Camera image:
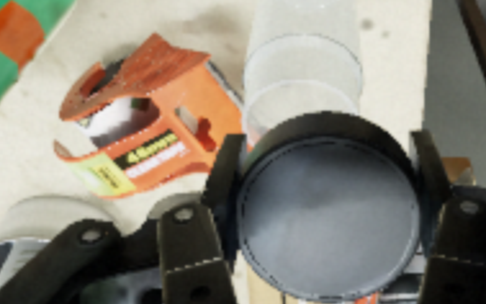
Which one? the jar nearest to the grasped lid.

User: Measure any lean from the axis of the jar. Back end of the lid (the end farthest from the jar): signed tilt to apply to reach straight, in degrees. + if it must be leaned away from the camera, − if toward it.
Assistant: 18°
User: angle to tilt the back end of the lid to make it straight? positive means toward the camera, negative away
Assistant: -18°
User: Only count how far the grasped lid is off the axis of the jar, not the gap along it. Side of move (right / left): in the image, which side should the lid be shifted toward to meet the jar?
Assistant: Left
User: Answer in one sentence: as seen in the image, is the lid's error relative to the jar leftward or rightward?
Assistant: Its error is rightward.
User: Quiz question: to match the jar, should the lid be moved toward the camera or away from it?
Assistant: Away from it
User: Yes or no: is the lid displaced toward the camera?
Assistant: Yes
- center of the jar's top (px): [300, 124]
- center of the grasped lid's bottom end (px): [328, 193]
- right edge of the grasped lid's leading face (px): [417, 197]
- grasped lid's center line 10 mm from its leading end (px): [327, 216]
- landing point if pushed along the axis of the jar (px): [327, 108]
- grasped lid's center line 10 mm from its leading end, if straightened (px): [328, 225]
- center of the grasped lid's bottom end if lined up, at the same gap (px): [295, 210]
